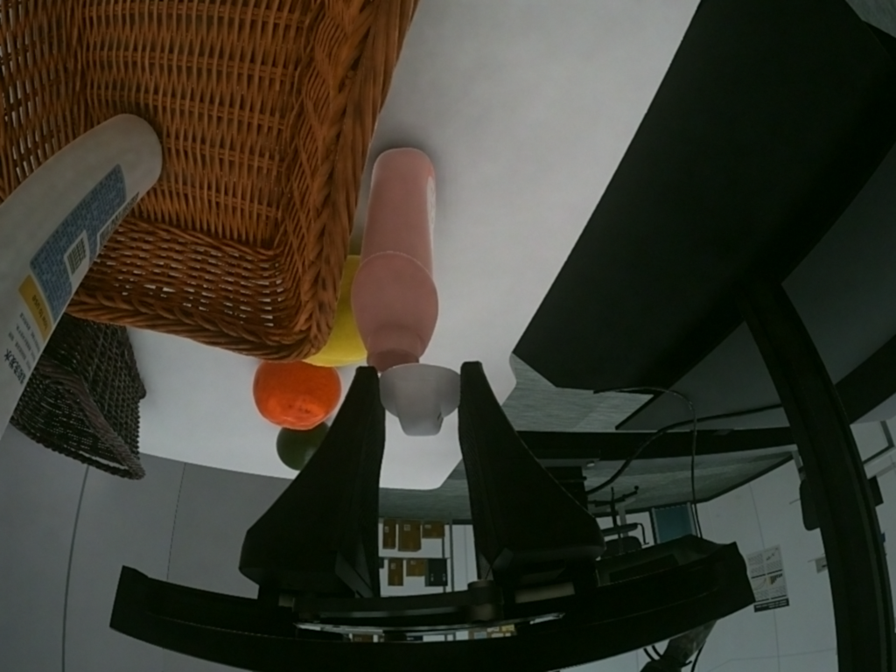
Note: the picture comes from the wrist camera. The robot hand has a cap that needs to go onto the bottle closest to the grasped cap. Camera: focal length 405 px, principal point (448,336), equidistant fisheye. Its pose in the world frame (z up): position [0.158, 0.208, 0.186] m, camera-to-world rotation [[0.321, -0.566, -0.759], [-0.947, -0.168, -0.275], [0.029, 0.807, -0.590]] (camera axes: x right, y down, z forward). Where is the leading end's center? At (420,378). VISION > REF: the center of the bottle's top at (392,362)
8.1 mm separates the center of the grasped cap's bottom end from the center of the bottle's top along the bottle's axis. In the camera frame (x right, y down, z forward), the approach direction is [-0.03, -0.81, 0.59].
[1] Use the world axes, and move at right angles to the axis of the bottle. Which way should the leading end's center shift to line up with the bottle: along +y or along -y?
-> +y

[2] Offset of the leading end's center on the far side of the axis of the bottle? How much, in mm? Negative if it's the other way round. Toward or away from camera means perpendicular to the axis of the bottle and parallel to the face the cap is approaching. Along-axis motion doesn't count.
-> -3

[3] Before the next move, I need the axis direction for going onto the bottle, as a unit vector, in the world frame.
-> [0.00, 0.00, -1.00]

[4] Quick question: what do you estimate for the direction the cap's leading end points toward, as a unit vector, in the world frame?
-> [0.14, 0.04, -0.99]

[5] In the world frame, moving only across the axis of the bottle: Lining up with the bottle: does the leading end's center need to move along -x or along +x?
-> -x

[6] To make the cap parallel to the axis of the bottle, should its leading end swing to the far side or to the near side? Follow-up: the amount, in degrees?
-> 8 degrees to the far side
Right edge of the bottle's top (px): (419,363)
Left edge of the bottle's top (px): (366,361)
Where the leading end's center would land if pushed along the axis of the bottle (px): (420,359)
